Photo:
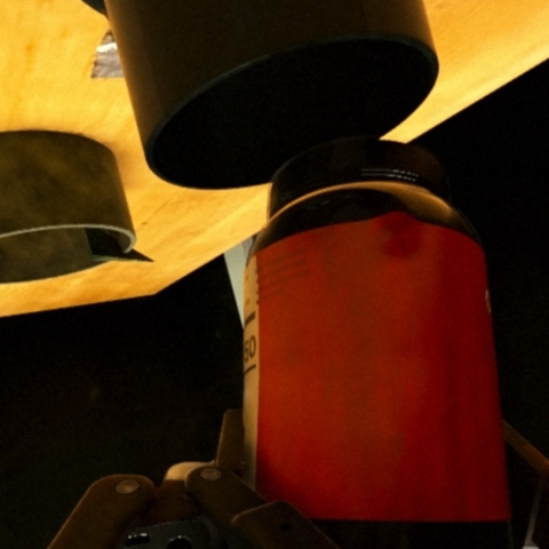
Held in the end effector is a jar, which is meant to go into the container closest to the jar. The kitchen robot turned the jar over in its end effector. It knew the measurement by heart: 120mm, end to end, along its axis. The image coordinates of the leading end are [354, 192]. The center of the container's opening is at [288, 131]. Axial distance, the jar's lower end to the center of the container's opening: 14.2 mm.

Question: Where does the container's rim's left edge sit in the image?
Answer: [162, 176]
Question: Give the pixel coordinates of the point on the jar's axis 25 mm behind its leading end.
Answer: [357, 264]
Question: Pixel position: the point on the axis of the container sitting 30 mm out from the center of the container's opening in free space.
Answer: [315, 237]
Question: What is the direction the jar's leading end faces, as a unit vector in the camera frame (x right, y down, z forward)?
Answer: [0.02, -0.97, 0.25]
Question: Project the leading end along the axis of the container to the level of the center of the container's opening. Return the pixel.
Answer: [343, 150]
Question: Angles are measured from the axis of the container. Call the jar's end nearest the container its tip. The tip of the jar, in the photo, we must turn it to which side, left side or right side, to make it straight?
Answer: left
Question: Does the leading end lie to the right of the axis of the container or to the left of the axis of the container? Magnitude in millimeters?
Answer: 13.9 mm right
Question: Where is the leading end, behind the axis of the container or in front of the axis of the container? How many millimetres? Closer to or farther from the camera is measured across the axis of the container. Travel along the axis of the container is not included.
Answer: 29.0 mm behind
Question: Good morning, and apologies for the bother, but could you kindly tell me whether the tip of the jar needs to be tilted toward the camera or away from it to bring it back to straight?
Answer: Toward
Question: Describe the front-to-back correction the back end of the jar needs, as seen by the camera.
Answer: Leaning away from the camera
